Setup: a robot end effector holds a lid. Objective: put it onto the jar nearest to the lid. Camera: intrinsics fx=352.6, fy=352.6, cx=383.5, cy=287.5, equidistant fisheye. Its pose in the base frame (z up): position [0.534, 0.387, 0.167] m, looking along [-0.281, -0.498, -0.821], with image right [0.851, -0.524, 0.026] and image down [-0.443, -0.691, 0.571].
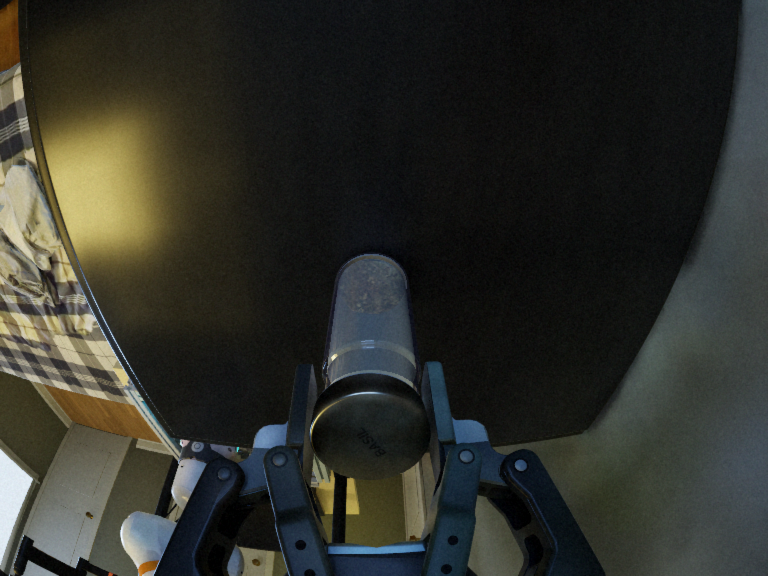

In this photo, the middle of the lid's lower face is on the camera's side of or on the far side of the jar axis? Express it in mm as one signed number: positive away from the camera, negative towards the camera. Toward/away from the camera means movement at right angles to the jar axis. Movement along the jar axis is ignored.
0.3
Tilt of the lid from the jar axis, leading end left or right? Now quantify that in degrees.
Left, 1°
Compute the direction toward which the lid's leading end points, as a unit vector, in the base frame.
[-0.18, -0.24, -0.95]
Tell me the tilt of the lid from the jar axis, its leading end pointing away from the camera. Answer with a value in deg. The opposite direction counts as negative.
17
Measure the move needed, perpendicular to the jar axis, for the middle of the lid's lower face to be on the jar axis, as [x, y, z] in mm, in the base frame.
[0.9, -0.2, 0.0]
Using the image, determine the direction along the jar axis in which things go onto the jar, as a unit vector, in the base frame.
[0.00, 0.00, -1.00]
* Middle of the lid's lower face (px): (369, 419)
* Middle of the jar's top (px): (371, 379)
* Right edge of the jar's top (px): (420, 379)
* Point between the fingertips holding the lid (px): (368, 373)
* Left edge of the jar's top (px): (322, 378)
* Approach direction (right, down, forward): [-0.03, -0.57, 0.82]
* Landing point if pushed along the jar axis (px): (369, 379)
